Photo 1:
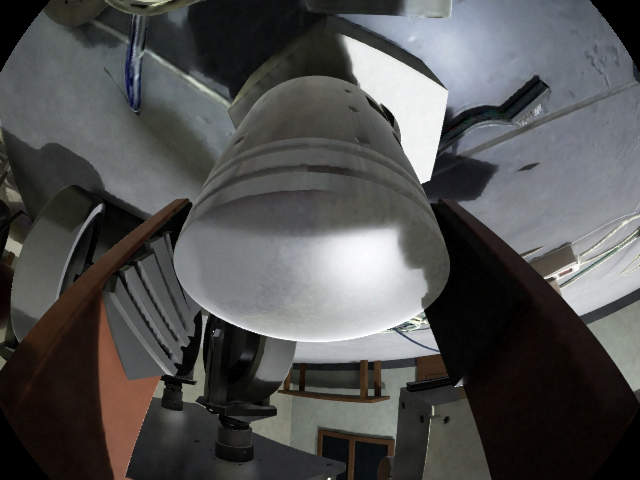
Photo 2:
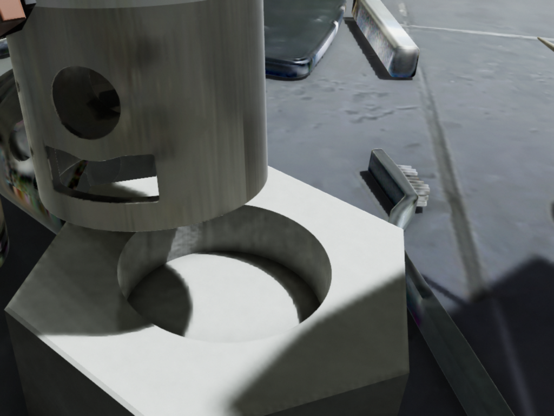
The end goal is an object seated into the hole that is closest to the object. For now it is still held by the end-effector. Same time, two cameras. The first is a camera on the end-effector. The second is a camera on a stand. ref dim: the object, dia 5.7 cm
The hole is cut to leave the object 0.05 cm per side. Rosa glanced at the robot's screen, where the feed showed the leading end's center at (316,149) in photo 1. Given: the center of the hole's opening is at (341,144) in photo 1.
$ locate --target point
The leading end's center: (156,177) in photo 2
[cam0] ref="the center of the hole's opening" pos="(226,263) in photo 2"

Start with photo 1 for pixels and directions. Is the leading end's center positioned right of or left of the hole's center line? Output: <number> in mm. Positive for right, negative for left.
-10.7
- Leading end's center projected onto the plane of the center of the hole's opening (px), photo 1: (318,116)
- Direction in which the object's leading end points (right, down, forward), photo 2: [0.02, 0.89, 0.46]
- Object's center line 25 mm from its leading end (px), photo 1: (314,190)
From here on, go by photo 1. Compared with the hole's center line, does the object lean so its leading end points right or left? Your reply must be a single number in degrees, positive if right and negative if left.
-1.6
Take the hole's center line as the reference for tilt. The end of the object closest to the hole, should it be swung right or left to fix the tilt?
It should be swung right.
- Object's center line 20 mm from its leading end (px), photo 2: (147,101)
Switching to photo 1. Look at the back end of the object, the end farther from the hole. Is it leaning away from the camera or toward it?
Toward it
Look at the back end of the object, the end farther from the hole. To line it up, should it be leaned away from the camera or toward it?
Away
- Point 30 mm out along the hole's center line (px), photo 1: (343,189)
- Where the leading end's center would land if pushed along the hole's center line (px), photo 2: (159,251)
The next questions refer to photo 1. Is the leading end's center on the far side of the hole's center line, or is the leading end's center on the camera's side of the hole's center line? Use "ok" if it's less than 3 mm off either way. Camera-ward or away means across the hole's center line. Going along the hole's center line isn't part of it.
Camera's side
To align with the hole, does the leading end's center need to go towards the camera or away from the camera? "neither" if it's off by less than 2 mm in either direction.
Away
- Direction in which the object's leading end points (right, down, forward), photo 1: [0.01, -0.77, 0.64]
